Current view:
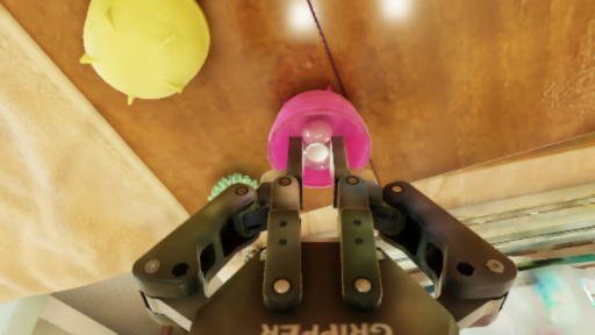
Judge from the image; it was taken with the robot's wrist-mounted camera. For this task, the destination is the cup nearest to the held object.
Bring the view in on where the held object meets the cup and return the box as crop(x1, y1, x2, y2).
crop(240, 40, 410, 210)
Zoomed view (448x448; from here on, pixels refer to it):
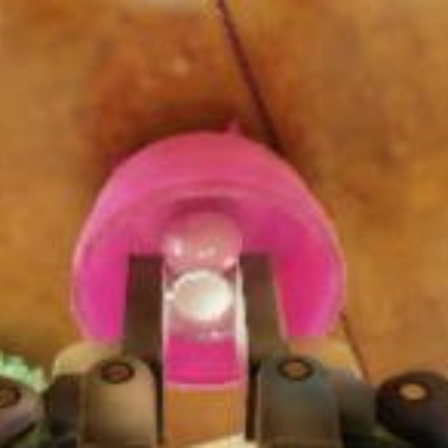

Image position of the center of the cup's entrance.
(208, 299)

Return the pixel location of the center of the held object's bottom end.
(203, 296)

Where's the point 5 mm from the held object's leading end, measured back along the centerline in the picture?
(203, 308)

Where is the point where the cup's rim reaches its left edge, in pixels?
(83, 309)

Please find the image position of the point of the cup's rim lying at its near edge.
(200, 197)

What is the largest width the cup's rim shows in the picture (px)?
253 px

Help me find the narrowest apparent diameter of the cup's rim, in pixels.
186 px

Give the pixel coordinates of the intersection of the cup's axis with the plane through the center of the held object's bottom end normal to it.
(209, 306)

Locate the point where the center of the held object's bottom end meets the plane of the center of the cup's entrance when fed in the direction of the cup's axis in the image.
(202, 289)

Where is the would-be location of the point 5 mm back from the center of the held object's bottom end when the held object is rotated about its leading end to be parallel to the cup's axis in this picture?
(204, 312)

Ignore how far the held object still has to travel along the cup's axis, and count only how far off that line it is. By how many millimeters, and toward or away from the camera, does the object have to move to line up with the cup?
2.9 mm away from the camera.

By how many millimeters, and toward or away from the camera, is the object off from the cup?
2.9 mm toward the camera.

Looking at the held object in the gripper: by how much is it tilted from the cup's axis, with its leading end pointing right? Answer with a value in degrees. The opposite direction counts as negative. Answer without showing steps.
2

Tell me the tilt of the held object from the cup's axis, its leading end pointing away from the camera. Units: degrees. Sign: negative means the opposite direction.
12

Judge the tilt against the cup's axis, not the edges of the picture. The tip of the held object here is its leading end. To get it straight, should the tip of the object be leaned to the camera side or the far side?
Lean it 12° to the camera side.
